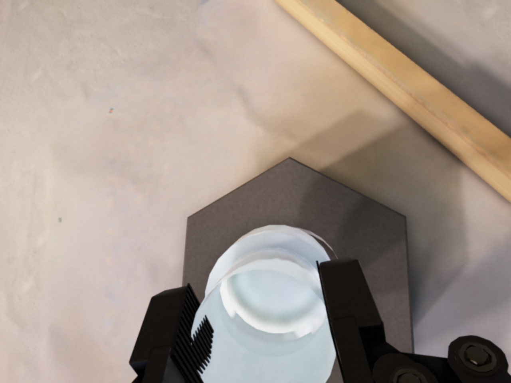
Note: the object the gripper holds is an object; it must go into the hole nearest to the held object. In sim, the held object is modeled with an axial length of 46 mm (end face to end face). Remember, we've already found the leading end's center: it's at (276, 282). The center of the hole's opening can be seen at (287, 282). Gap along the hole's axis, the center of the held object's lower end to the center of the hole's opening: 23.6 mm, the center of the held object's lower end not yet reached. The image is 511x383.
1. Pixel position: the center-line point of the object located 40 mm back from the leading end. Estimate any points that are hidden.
(263, 334)

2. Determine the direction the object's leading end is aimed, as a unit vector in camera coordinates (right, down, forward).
[0.13, -0.04, 0.99]

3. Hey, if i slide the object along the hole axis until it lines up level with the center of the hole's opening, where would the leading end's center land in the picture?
(287, 281)

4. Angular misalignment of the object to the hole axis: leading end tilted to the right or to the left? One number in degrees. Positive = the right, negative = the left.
-6

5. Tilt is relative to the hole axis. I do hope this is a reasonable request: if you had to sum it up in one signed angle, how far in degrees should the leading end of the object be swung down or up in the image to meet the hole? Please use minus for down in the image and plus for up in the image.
-16°

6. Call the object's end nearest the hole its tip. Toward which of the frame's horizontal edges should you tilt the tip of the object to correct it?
Toward the bottom edge

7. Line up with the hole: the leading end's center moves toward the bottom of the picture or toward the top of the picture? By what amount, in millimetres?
0 mm

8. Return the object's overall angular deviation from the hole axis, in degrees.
17°
